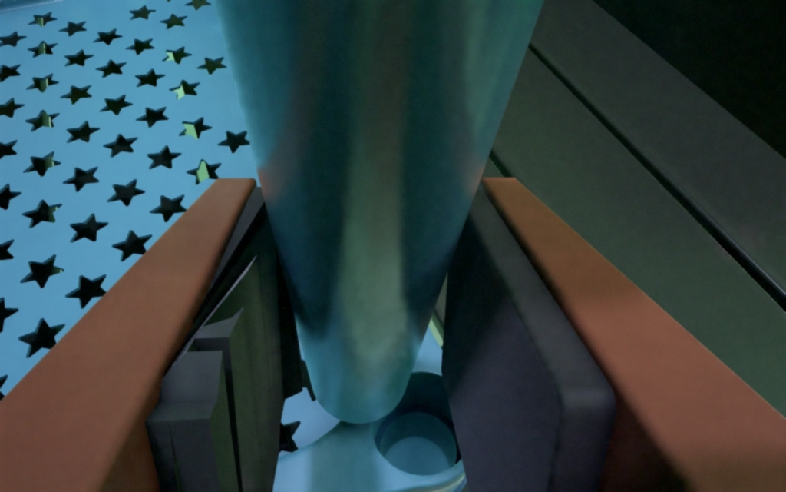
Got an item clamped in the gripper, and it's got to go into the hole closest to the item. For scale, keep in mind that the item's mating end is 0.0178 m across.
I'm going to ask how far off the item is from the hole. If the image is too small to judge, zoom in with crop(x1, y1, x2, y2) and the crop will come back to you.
crop(140, 52, 580, 492)
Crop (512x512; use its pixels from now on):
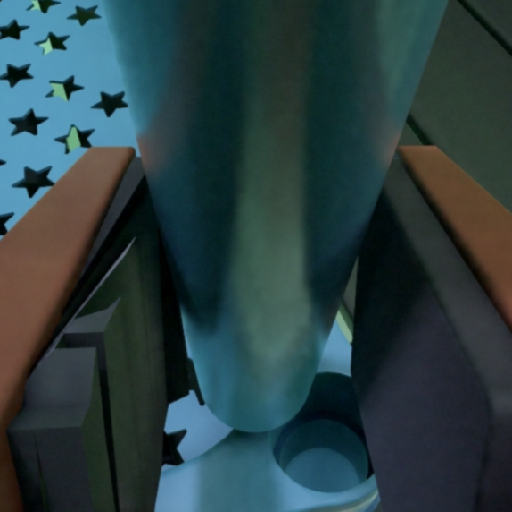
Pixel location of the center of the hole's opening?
[328, 428]
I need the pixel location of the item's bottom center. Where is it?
[255, 377]
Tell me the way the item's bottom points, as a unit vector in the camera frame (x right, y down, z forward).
[-0.07, 0.51, 0.86]
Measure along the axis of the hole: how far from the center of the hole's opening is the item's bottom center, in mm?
6 mm
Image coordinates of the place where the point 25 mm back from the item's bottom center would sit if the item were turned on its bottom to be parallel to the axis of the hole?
[246, 297]
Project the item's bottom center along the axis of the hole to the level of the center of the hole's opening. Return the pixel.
[257, 393]
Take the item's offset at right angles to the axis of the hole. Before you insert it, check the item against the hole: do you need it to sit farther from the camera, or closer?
Closer
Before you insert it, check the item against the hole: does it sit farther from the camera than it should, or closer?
Farther
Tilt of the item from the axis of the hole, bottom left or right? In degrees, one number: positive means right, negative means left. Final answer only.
-4
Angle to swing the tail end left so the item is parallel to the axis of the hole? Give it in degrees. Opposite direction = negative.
+4
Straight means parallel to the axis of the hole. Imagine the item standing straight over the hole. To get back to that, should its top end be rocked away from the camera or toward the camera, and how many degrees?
Away from the camera, 6 degrees.
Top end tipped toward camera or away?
toward
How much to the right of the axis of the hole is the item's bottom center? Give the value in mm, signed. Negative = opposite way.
-12
